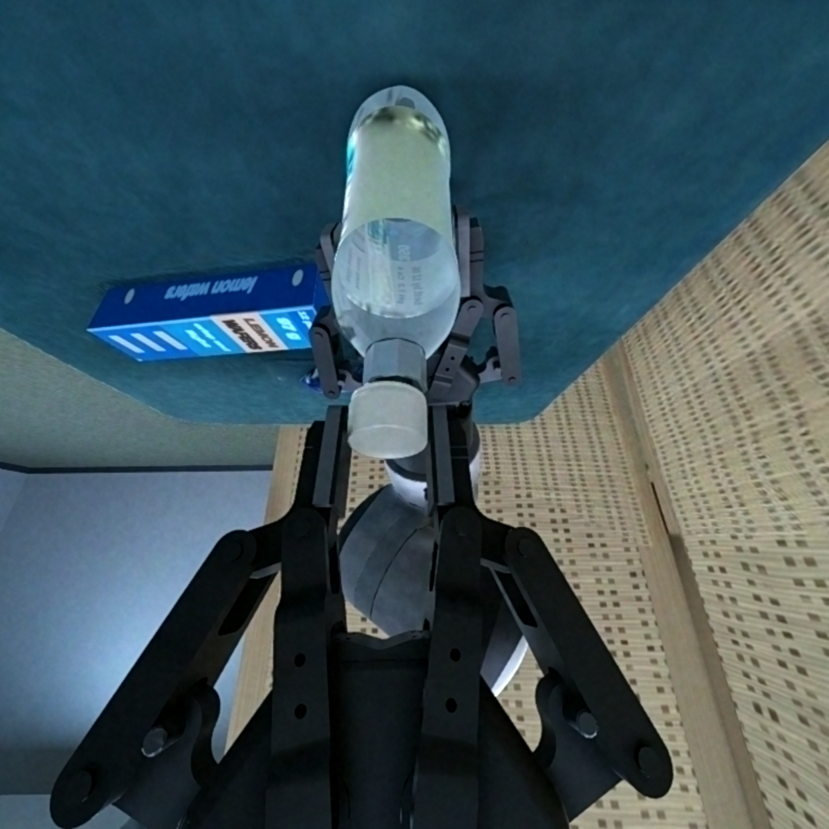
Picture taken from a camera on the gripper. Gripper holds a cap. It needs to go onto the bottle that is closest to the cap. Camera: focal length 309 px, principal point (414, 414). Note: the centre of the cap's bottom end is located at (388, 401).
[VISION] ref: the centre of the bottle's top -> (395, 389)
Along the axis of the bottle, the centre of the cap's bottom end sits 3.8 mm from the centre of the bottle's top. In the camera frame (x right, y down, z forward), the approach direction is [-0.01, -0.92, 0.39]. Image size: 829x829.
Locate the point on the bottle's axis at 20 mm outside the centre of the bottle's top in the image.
(394, 437)

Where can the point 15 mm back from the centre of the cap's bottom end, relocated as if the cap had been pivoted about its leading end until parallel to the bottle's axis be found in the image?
(388, 437)

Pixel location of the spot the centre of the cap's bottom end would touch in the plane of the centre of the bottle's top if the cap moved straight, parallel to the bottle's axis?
(389, 393)

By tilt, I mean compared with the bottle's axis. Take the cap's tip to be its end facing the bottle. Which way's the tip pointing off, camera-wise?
Away from the camera.

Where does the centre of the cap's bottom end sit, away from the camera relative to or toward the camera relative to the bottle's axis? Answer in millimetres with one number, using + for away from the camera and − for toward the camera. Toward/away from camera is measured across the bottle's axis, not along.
3.6

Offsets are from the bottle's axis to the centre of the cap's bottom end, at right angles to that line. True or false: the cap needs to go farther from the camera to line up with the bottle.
False

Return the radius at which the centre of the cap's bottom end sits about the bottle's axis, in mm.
4.3 mm
